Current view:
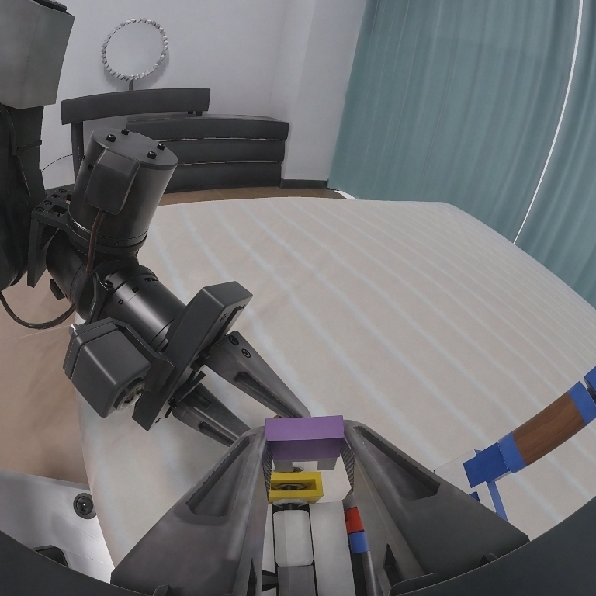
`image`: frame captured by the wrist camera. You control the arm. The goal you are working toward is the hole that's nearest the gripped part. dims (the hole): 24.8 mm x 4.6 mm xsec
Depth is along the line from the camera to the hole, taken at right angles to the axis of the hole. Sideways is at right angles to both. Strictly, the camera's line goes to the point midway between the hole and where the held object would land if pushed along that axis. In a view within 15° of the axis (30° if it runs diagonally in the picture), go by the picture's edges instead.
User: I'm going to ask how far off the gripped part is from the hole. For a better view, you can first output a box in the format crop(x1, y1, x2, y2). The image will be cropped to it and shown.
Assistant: crop(240, 370, 390, 520)
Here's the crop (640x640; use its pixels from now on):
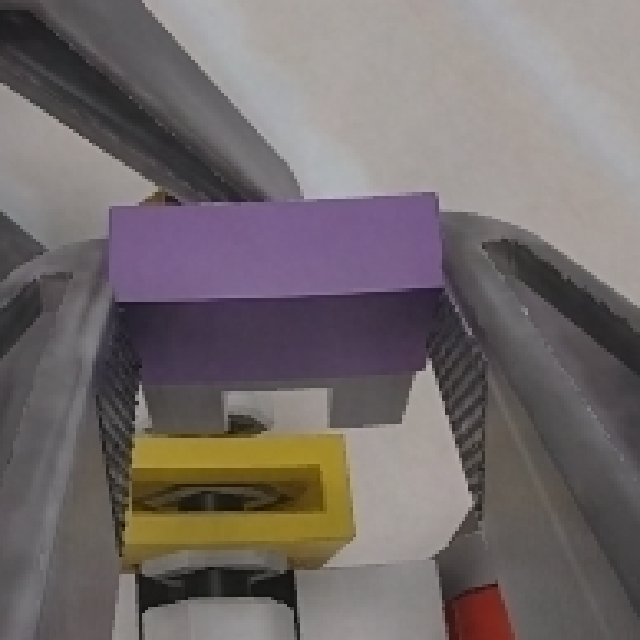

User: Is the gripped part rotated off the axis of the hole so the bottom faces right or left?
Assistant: right

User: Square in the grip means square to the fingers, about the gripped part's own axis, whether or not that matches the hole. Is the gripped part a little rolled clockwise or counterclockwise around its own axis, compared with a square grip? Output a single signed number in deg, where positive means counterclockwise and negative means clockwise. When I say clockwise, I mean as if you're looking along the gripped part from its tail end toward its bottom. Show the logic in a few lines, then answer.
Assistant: Across its bottom, its midline runs from (164, 426) to (390, 416)
Square in the fingers, that would run from (164, 429) to (390, 413)
So it's rolled about 2° clockwise
Final answer: -2

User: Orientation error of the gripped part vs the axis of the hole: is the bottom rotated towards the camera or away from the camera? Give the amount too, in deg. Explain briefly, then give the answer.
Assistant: Bottom at (277, 423)
30 mm back along its center line: (276, 313)
If it were straight, that would be at (350, 307)
The difference has a component of 38.2 px towards the camera
At about 11.02 px/mm, that's 38.2 / 11.02 = 3.5 mm
Its tail end leans asin(3.5 / 30) = 7° that way, so its bottom points away from the camera
Final answer: away, 7 degrees

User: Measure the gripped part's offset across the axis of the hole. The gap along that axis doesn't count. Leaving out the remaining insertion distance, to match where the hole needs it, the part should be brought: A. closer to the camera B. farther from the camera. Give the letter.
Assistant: B

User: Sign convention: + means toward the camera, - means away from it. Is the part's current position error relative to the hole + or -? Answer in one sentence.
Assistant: The error is +.

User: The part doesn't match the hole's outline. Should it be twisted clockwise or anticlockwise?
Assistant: anticlockwise

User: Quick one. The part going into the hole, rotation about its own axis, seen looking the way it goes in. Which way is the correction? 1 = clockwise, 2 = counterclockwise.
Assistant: 2
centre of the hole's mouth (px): (228, 491)
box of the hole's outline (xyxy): [130, 466, 326, 514]
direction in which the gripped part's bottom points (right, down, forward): [0.02, 0.78, 0.63]
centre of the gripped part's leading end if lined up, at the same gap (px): (289, 395)
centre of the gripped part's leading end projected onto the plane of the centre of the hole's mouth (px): (218, 514)
